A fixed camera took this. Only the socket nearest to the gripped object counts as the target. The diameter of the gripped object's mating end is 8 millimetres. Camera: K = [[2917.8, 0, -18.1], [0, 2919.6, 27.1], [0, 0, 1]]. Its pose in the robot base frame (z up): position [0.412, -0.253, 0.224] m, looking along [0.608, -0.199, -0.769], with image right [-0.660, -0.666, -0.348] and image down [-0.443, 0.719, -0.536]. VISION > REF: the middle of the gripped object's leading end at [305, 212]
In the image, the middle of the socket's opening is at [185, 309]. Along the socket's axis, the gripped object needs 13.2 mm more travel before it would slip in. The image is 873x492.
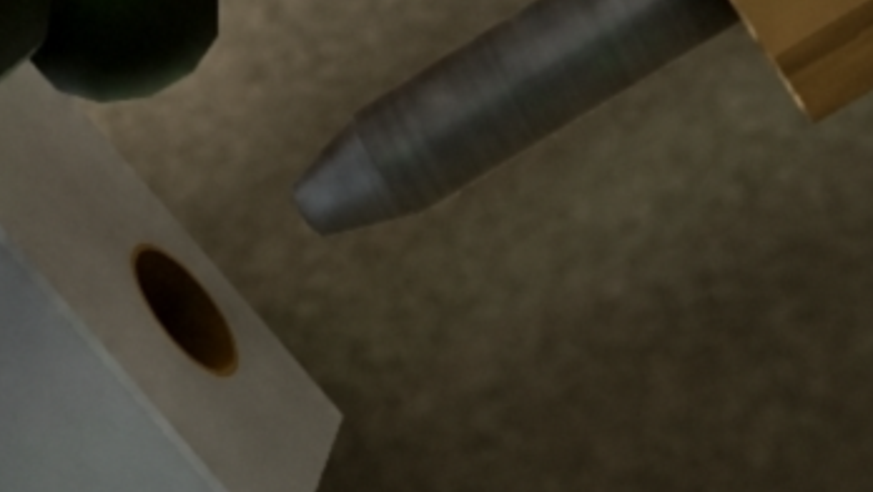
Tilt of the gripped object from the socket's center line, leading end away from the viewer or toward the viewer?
toward
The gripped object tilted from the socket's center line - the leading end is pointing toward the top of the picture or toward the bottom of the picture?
up
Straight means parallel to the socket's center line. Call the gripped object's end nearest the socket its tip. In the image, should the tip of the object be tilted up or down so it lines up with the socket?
down
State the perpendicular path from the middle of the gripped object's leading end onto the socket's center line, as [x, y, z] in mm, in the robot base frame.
[1.9, -2.9, -4.5]
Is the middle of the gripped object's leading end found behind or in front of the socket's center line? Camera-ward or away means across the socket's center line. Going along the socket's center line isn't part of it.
in front
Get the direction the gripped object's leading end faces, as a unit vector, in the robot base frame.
[0.44, 0.88, -0.17]
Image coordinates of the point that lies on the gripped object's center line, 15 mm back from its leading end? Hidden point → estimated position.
[501, 93]
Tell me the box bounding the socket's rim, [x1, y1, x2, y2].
[135, 249, 233, 370]
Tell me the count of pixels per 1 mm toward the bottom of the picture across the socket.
14.6
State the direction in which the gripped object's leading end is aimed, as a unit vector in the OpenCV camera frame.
[-0.82, 0.53, 0.23]
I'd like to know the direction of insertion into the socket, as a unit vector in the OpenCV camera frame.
[-0.72, 0.59, 0.37]
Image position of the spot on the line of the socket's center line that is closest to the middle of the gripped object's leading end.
[330, 200]
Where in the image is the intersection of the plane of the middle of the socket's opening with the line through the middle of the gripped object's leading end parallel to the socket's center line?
[157, 324]
